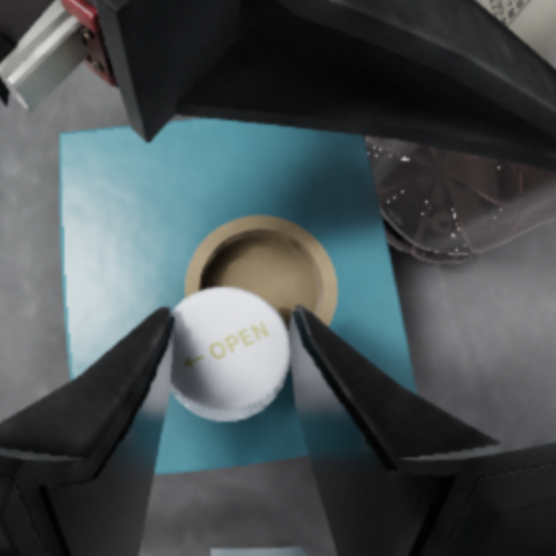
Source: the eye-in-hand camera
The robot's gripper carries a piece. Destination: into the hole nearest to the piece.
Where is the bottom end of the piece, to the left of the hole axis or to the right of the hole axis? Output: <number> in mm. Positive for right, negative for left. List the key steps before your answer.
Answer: Lower end at (224, 363), hole at (261, 288)
Gap along the axis ≈ 7.8 mm
Pushed straight in, it lands at (224, 362)
Its miss has a component of 35.8 px left
Scale that way ≈ 3.79 px/mm
Offset = 35.8 / 3.79 = 9.4 mm
Final answer: -9.4
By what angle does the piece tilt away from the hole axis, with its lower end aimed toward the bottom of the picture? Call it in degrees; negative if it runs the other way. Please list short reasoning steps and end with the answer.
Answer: Lower end at (224, 363)
10 mm back along its center line: (225, 351)
If it were straight, that would be at (224, 363)
The difference has a component of 12.0 px toward the top of the picture
At about 4.26 px/mm, that's 12.0 / 4.26 = 2.8 mm
Its top leans asin(2.8 / 10) = 16° that way, so its lower end points toward the bottom of the picture
Final answer: 16
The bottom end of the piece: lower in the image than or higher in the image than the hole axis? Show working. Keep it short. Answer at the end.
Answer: Lower end at (224, 363), hole at (261, 288)
Gap along the axis ≈ 7.8 mm
Pushed straight in, it lands at (224, 362)
Its miss has a component of 75.2 px toward the bottom of the picture
Scale that way ≈ 3.71 px/mm
Offset = 75.2 / 3.71 = 20.3 mm
Final answer: lower
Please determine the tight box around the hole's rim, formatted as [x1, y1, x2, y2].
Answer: [199, 229, 323, 350]
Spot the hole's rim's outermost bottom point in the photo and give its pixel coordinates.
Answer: (261, 350)
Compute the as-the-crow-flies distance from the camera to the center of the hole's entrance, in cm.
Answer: 14.3 cm
